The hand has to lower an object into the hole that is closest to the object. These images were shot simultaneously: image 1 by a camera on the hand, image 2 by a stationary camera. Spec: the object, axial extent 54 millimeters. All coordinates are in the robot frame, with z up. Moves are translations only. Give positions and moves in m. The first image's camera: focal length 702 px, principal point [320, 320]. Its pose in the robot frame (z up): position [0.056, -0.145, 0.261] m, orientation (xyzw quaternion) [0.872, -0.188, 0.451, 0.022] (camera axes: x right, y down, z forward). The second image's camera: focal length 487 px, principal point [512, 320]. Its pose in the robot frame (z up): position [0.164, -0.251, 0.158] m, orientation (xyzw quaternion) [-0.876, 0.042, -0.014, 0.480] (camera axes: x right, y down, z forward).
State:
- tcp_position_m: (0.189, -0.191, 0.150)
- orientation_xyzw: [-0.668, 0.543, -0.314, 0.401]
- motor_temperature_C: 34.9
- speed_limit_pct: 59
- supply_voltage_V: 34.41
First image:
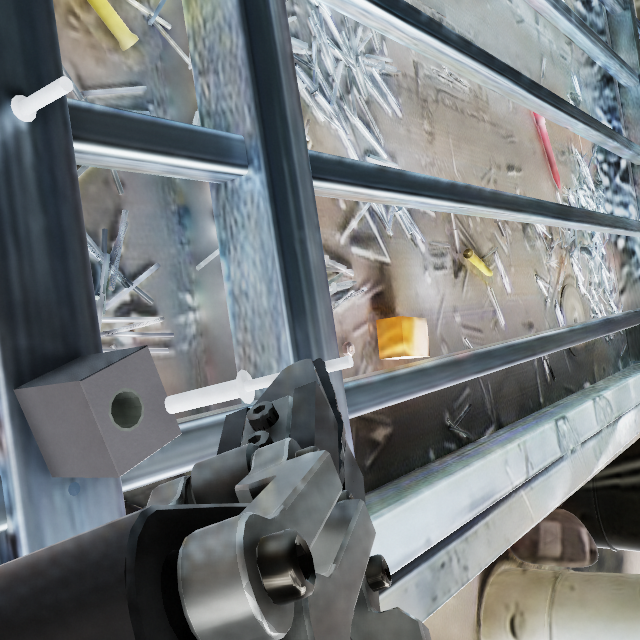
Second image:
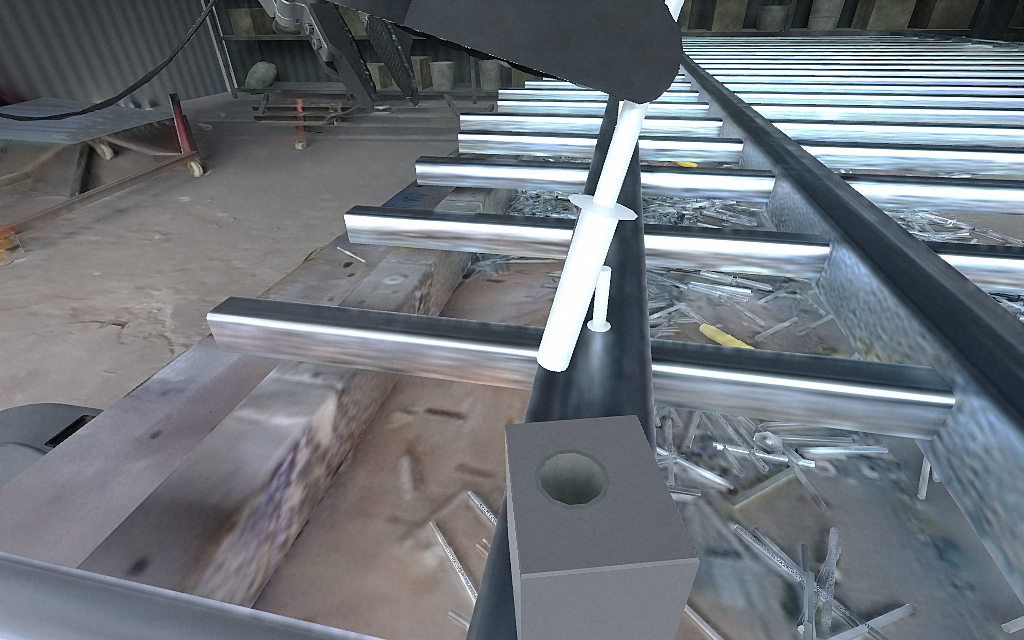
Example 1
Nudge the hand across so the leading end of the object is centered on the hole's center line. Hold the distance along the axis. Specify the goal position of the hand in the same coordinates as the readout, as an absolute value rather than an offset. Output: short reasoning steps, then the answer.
Now at (0.189, -0.191, 0.150)
Move by (0.004, -0.002, 0.000)
x: 0.189 + 0.004 = 0.193
y: -0.191 - 0.002 = -0.193
z: 0.150 + 0.000 = 0.150
Final answer: (0.193, -0.193, 0.150)
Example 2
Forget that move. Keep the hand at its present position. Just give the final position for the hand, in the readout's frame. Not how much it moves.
(0.189, -0.191, 0.150)
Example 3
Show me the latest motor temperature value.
34.9 C
